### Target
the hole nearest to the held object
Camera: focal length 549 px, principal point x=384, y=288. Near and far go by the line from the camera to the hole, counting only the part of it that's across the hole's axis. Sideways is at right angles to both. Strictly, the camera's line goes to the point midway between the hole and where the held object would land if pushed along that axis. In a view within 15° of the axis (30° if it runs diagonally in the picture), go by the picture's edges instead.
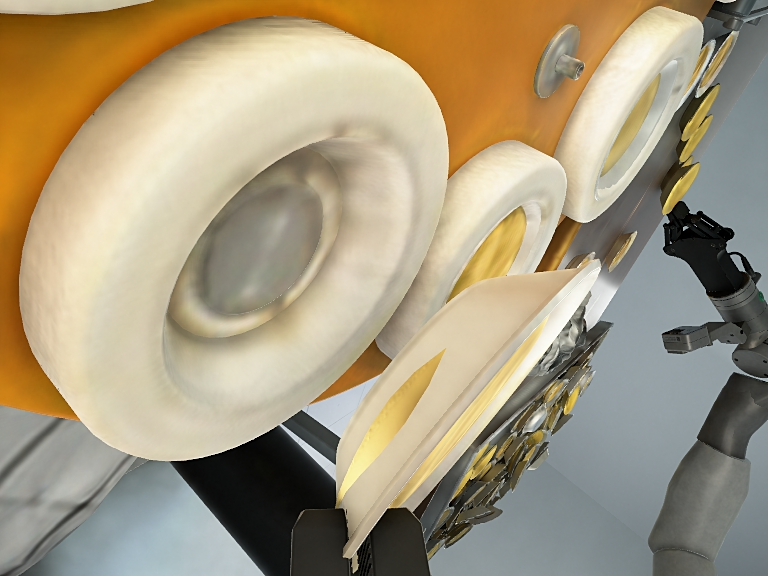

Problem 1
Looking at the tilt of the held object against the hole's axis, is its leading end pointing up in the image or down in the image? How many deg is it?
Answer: up, 2 degrees
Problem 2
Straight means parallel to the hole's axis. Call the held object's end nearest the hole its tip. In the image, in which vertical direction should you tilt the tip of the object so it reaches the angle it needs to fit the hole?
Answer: Down
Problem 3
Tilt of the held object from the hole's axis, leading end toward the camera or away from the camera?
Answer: toward
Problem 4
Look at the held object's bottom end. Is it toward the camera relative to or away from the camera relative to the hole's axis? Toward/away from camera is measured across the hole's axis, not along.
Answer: toward
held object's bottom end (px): x=418, y=371
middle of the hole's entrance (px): x=305, y=282
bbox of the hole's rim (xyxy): [163, 139, 407, 404]
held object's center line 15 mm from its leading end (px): x=477, y=422
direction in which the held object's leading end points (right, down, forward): [-0.73, -0.60, 0.33]
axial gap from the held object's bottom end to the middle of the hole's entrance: 35 mm
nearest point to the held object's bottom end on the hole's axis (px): x=419, y=373
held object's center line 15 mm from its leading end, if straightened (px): x=478, y=419
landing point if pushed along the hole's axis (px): x=304, y=280
